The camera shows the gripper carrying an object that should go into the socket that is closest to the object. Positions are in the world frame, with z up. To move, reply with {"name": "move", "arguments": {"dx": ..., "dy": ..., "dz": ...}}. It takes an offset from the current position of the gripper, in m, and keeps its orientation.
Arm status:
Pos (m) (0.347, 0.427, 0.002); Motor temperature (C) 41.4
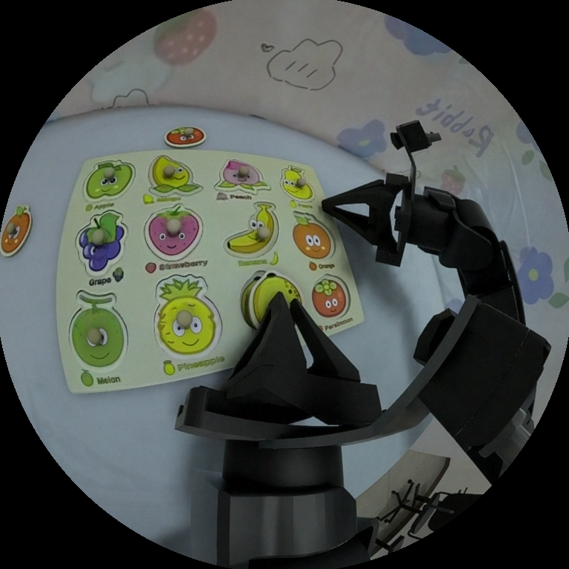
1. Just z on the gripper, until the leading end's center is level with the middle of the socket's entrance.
{"name": "move", "arguments": {"dx": 0.000, "dy": 0.000, "dz": -0.009}}
